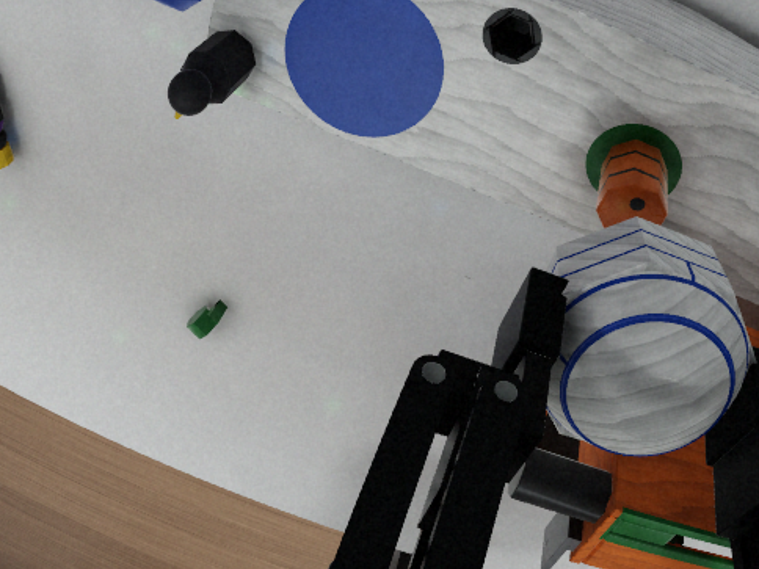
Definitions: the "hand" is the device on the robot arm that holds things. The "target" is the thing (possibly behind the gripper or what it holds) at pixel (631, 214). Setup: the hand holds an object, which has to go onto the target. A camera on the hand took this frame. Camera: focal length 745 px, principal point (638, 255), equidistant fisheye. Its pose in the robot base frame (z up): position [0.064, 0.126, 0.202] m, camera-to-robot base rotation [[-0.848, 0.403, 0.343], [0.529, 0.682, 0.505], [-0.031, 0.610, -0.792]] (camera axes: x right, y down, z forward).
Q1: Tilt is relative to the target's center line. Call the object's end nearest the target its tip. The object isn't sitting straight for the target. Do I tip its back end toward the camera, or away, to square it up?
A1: Away
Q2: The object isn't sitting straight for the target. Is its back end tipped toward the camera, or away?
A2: Toward
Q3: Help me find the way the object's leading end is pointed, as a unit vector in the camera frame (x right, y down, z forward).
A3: [-0.12, -0.44, 0.89]
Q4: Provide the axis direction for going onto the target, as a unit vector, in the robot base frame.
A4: [0.00, 0.00, -1.00]
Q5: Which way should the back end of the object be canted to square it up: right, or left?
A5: It should be canted left.
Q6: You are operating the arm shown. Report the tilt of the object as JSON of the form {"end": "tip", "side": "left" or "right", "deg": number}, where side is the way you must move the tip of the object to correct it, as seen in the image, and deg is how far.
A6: {"end": "tip", "side": "right", "deg": 8}
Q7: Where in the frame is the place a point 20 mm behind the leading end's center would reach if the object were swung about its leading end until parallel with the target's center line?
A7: (626, 389)
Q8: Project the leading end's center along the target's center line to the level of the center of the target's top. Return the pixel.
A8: (635, 224)
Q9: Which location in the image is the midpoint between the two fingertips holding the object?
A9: (641, 343)
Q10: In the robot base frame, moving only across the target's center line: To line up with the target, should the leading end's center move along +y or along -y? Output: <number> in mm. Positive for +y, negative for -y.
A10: -3.0
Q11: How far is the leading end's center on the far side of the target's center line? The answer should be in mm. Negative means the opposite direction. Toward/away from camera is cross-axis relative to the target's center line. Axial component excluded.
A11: +2.8
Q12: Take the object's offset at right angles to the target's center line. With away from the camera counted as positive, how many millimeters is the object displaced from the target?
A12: 2.8 mm
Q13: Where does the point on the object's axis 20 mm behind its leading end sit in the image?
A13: (644, 371)
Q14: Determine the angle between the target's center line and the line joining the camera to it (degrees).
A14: 35 degrees
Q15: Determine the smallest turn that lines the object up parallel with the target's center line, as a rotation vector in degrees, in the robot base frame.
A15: [-5, 14, 0]
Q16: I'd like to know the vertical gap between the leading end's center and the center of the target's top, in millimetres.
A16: 29.9 mm
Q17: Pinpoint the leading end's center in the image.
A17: (630, 313)
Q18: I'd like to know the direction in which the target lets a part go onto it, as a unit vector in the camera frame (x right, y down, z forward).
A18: [0.03, -0.61, 0.79]
